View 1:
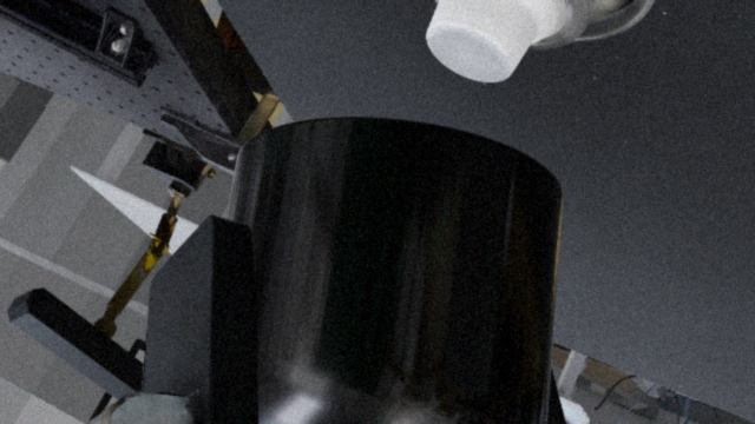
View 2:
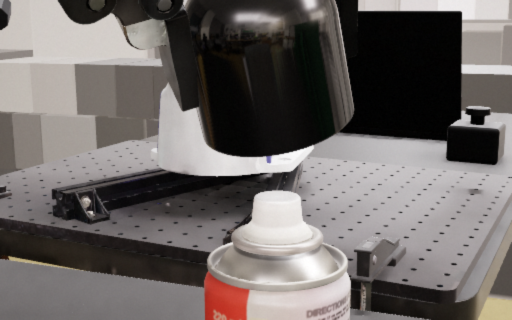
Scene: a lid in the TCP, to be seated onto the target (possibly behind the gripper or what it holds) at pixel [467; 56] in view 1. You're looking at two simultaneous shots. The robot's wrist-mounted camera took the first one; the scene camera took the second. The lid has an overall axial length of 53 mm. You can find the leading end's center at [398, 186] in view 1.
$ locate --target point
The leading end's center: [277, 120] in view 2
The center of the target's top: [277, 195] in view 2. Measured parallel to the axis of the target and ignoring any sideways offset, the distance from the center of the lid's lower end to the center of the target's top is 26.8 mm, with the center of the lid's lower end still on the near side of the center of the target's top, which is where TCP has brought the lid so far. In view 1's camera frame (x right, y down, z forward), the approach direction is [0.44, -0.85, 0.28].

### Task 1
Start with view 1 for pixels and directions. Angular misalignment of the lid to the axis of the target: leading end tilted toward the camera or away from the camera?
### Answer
away
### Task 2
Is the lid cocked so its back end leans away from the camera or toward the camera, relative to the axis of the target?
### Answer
toward
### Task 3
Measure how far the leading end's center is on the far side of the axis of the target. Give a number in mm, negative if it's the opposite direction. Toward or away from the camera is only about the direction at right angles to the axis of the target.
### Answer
0
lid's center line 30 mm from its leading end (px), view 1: [376, 369]
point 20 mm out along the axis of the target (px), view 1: [417, 153]
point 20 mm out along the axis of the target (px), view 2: [276, 139]
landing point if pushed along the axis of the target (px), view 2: [278, 195]
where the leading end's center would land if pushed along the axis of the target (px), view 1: [465, 55]
